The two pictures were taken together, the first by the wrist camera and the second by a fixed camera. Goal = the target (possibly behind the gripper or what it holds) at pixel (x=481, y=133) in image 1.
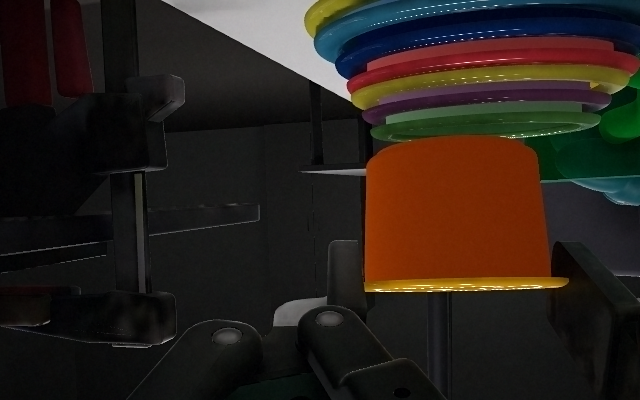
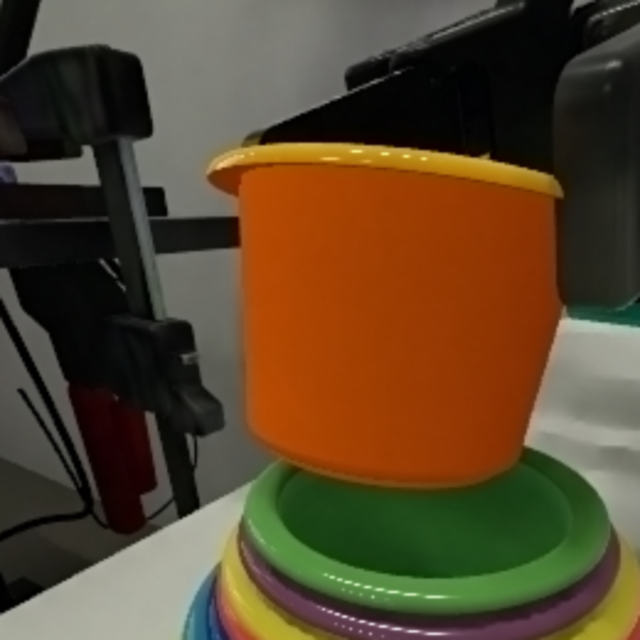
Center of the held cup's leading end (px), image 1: (449, 153)
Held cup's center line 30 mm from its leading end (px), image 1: (455, 273)
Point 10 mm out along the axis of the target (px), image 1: (482, 173)
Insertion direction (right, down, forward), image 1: [-0.04, -1.00, -0.01]
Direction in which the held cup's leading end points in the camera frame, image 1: [-0.02, -0.99, 0.15]
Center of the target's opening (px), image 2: (422, 487)
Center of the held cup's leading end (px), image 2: (382, 447)
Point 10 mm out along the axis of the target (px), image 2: (426, 425)
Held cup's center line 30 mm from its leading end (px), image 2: (409, 230)
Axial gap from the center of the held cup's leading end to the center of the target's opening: 4.5 mm
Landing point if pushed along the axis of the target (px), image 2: (382, 473)
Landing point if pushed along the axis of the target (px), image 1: (448, 135)
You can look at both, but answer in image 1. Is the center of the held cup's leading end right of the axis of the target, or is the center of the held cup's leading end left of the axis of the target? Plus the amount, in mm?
Left, 8.0 mm
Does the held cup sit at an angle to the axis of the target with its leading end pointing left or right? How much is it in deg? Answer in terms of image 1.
Left, 1°
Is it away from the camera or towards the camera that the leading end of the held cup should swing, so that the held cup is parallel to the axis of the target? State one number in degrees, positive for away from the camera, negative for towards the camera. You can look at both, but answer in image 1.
-9
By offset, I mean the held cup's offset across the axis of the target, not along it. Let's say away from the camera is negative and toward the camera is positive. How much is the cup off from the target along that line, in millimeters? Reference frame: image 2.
-4.7 mm
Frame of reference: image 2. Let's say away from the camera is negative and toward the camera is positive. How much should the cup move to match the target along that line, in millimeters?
+4.7 mm
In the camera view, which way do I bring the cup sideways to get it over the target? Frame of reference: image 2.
To the right
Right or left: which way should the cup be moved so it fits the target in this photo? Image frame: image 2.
right
